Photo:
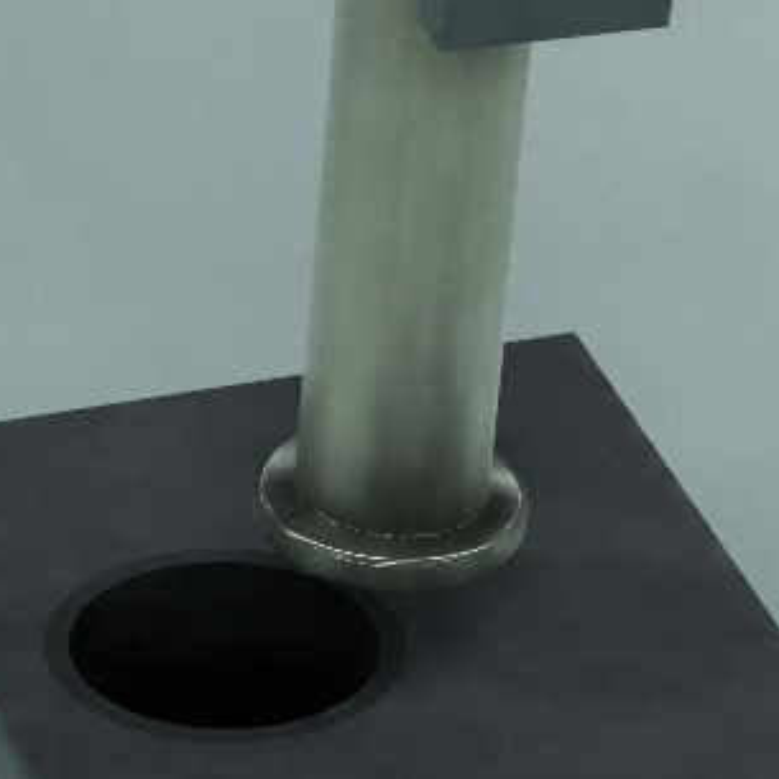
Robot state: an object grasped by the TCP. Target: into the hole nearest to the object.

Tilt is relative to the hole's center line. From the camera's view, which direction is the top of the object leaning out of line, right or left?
Right

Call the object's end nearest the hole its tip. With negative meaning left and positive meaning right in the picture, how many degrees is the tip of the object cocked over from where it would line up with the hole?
-3°

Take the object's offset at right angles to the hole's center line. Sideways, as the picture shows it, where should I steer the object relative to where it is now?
Further left

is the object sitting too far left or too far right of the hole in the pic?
too far right

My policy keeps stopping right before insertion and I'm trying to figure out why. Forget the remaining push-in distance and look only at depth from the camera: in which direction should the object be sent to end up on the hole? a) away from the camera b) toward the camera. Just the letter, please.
b

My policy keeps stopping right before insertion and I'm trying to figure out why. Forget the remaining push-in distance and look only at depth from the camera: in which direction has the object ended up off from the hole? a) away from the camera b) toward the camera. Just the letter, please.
a

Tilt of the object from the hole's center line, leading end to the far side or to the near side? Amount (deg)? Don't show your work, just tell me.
far side, 1°

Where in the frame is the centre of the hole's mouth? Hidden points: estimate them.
(224, 644)

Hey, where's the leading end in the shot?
(388, 520)

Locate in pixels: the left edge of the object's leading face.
(251, 511)

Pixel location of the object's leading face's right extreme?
(525, 529)

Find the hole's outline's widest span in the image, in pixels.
312 px

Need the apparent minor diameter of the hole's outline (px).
167 px

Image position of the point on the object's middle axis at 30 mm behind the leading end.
(422, 144)

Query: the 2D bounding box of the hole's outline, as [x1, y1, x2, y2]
[69, 561, 380, 729]

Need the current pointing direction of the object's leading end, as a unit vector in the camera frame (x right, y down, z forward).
[-0.06, 0.82, 0.57]

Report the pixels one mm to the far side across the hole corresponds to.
7.8

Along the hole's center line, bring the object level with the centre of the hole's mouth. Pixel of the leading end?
(385, 621)

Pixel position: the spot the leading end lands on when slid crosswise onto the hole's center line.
(226, 542)

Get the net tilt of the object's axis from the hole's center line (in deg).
3°
